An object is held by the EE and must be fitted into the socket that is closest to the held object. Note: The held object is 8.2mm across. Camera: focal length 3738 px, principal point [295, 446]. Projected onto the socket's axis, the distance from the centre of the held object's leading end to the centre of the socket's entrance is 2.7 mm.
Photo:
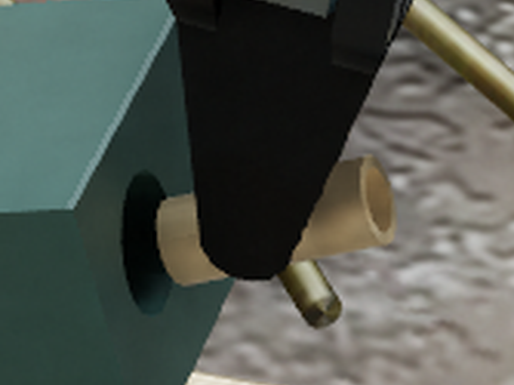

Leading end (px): [176, 242]
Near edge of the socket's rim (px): [121, 245]
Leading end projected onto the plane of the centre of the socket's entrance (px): [149, 243]
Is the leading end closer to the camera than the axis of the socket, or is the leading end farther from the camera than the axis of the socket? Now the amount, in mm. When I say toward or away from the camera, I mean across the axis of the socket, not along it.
0.2 mm farther
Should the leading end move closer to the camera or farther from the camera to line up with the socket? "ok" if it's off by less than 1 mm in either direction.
ok
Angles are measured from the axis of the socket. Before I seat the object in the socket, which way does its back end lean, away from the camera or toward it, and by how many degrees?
Toward the camera, by 3 degrees.
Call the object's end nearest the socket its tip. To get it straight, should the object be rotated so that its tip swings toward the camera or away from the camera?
Toward the camera
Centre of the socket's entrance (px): [148, 243]
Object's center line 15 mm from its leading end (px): [321, 211]
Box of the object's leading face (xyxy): [156, 199, 195, 285]
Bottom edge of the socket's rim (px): [152, 318]
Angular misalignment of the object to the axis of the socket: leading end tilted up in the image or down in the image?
Down
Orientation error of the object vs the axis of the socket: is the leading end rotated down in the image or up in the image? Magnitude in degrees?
8° down
